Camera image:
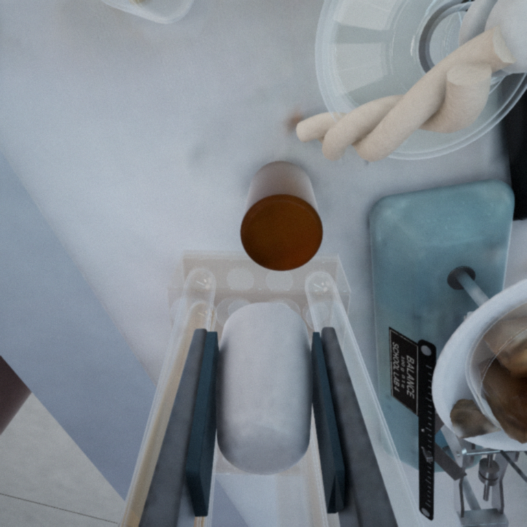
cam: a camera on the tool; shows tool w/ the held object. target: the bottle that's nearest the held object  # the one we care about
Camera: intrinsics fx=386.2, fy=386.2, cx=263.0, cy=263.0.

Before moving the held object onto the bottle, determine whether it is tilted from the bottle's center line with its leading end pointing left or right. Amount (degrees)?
0 deg
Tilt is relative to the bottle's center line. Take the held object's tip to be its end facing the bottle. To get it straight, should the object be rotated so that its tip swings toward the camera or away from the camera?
Away from the camera
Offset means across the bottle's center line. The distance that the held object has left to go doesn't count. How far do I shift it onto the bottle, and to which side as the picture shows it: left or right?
6.7 mm to the right
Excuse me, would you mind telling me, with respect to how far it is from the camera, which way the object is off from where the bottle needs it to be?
Too far from the camera
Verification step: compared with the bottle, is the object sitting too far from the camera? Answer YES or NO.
YES
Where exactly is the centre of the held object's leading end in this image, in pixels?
[265, 335]
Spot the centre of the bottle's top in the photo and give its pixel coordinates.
[282, 237]
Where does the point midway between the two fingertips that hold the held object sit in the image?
[264, 354]
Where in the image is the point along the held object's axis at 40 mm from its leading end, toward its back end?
[263, 441]
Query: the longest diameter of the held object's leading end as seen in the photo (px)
85 px
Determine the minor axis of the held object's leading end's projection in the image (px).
64 px
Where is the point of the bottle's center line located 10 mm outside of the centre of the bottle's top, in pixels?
[283, 248]
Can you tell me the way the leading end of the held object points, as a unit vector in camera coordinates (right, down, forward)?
[0.02, -0.53, 0.85]
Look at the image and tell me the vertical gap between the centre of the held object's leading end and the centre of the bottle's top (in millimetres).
26.7 mm
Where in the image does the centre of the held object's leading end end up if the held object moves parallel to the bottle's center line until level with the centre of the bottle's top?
[266, 294]
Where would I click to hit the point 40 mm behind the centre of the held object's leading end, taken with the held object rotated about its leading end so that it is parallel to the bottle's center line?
[263, 433]
